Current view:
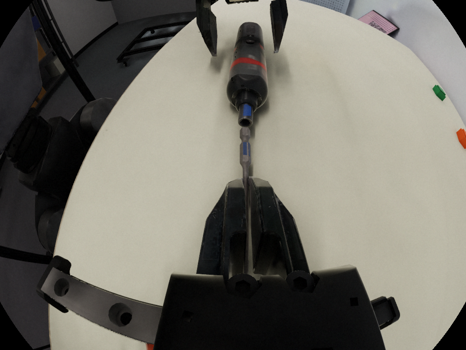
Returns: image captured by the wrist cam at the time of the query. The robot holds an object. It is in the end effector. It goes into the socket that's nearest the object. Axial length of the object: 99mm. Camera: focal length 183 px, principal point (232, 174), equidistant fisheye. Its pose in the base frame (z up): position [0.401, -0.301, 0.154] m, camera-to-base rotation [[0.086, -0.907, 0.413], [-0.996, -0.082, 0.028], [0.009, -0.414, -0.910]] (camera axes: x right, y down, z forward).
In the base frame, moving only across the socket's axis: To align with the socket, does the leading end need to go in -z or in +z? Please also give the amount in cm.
0.06 cm -z

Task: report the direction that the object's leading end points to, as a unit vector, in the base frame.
[1.00, 0.07, 0.05]

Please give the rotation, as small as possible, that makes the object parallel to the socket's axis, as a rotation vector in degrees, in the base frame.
[0, 3, -4]

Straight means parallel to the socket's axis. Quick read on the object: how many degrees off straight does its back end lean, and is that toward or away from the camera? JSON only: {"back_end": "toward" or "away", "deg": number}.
{"back_end": "away", "deg": 3}

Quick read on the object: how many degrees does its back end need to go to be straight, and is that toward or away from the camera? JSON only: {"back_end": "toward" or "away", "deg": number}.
{"back_end": "toward", "deg": 3}

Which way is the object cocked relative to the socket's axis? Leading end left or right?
Left

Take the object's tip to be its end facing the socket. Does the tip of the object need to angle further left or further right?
Further right

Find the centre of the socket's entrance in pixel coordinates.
(245, 122)

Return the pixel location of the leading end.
(244, 129)

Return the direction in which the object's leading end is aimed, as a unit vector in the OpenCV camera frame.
[0.02, -0.93, 0.37]

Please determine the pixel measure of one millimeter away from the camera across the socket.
0.9

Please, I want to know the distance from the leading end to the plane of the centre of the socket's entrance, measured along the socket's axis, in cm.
0.63

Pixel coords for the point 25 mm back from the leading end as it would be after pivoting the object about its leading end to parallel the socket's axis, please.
(242, 161)

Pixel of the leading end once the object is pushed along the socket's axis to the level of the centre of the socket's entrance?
(245, 122)

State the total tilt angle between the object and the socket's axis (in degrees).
5
